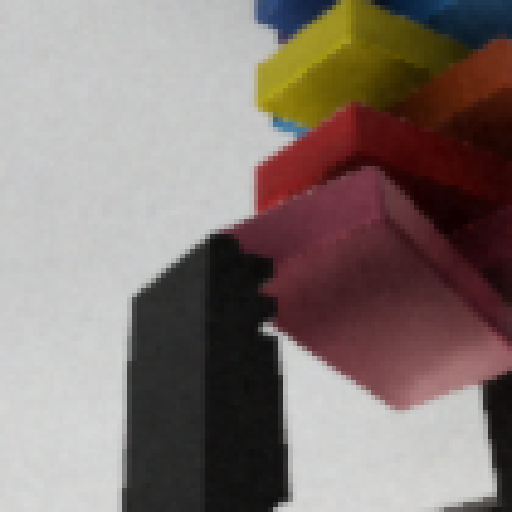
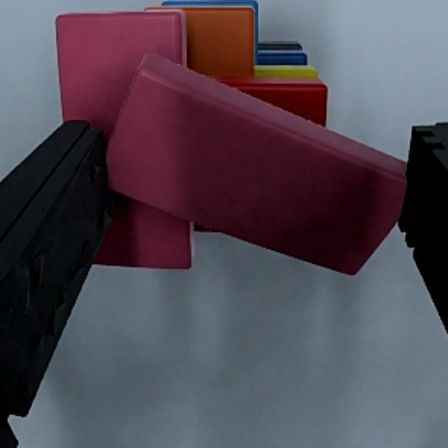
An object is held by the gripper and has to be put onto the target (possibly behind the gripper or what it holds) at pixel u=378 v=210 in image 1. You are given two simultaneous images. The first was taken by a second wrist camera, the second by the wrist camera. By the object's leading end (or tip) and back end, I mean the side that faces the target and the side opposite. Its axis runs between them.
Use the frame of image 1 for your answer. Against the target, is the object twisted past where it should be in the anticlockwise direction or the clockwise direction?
clockwise

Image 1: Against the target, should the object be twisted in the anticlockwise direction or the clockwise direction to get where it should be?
anticlockwise

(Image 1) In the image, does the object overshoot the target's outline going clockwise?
Yes.

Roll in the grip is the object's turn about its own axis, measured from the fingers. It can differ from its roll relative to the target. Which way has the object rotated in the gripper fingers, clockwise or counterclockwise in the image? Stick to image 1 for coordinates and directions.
Clockwise

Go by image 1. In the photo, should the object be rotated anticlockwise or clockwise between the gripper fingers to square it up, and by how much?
It should be rotated 25° anticlockwise between the fingers.

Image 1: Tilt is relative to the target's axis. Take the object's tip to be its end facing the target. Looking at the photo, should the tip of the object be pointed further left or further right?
It should be pointed further right.

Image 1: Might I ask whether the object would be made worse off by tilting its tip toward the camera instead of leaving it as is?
No

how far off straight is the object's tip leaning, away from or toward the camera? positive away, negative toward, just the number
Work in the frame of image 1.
+8°

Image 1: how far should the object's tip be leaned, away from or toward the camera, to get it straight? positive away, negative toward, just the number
-8°
